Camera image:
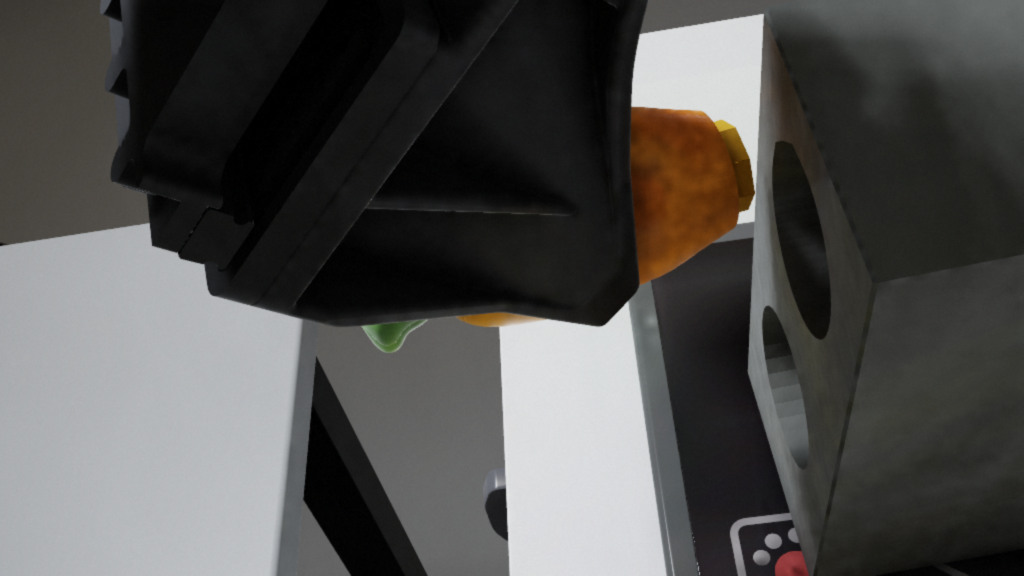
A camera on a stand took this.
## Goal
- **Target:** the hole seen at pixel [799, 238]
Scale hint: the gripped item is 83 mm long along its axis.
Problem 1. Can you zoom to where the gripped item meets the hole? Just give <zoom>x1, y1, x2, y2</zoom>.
<zoom>524, 0, 1024, 500</zoom>
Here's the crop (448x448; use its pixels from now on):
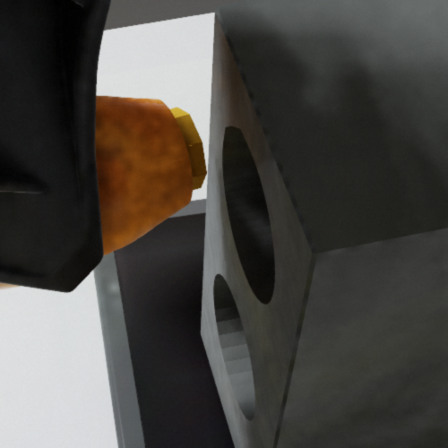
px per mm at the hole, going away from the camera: 1.0

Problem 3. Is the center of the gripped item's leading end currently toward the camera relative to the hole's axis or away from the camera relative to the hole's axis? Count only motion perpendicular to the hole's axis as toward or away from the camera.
away

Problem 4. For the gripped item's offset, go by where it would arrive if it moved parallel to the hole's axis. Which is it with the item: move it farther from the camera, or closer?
Move it closer to the camera, 11.8 mm.
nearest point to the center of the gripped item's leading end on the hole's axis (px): (213, 220)
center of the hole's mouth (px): (246, 213)
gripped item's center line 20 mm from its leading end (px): (105, 170)
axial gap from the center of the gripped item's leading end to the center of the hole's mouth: 7.0 mm

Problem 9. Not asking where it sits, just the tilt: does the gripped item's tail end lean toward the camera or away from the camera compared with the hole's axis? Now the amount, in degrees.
toward, 8°

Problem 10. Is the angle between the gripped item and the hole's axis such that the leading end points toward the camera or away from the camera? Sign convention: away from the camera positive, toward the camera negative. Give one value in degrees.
8
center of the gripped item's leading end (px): (189, 147)
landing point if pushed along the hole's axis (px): (221, 141)

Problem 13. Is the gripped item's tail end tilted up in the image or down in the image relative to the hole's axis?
down
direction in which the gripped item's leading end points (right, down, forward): [0.96, -0.27, 0.09]
